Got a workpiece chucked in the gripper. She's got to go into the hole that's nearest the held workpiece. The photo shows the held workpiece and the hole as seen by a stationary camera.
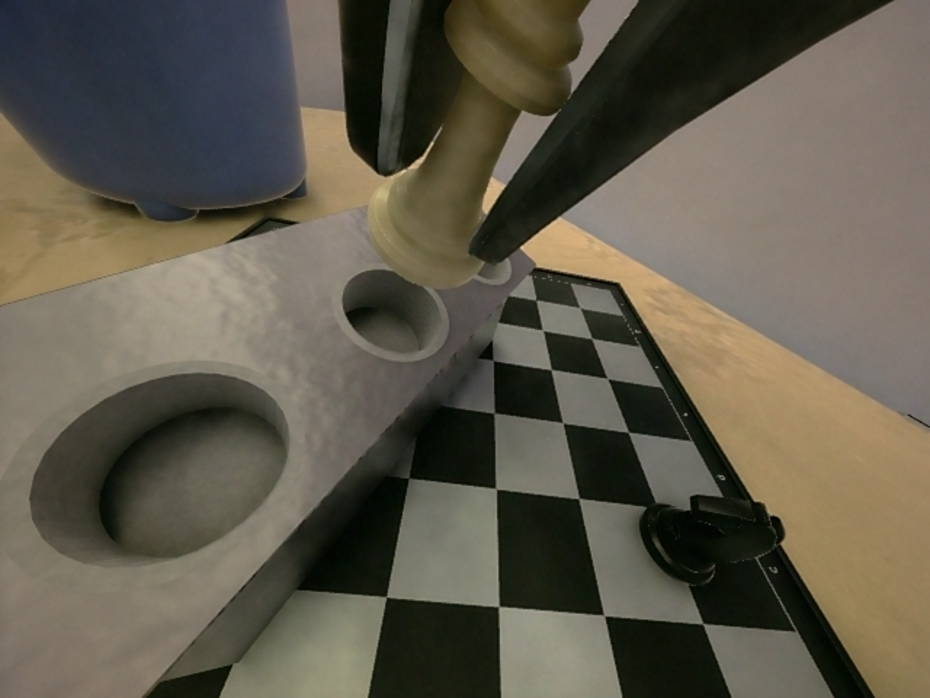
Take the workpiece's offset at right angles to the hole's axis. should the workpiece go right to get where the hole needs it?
yes
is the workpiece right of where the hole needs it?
no
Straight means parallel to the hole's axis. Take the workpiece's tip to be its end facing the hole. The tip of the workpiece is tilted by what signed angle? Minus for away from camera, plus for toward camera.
-10.1°
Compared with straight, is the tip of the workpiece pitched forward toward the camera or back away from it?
The tip is pitched back away from the camera.
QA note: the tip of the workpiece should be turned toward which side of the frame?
Left
